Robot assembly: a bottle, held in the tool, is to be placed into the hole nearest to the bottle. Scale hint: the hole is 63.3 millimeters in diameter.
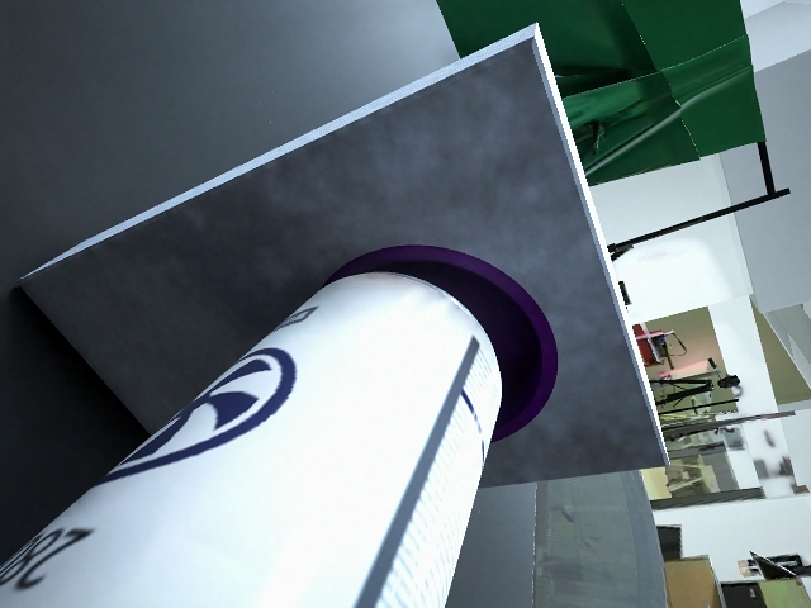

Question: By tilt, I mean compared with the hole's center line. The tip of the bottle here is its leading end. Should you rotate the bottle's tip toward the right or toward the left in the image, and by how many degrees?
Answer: Toward the left, 6.9°
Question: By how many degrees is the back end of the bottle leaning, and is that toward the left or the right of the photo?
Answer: 6.9°, toward the left.
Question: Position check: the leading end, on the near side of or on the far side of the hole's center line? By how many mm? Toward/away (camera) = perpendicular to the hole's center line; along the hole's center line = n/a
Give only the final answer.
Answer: Far side, 2 mm
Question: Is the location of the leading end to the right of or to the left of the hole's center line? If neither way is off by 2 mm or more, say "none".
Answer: Left
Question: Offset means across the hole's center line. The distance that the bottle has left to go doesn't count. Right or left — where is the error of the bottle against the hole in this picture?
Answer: Left
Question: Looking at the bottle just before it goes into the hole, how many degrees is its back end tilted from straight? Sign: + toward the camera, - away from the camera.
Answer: +4.8°
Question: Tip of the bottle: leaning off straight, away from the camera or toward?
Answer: Away
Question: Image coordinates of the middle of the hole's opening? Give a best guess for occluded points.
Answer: (426, 359)
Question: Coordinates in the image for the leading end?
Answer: (396, 367)
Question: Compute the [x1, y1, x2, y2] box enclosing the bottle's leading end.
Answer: [302, 271, 499, 450]
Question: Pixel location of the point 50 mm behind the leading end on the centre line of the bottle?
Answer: (311, 500)
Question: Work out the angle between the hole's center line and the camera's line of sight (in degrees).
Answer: 39.9 deg
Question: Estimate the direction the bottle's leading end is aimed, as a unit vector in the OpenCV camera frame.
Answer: [0.31, -0.42, 0.85]
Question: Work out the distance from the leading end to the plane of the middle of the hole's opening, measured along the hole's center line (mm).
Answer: 5 mm
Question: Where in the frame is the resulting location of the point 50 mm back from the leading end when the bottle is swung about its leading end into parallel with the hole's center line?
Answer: (336, 525)
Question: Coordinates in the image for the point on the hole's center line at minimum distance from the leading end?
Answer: (423, 370)
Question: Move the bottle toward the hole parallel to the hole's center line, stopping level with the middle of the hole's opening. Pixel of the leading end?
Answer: (400, 356)
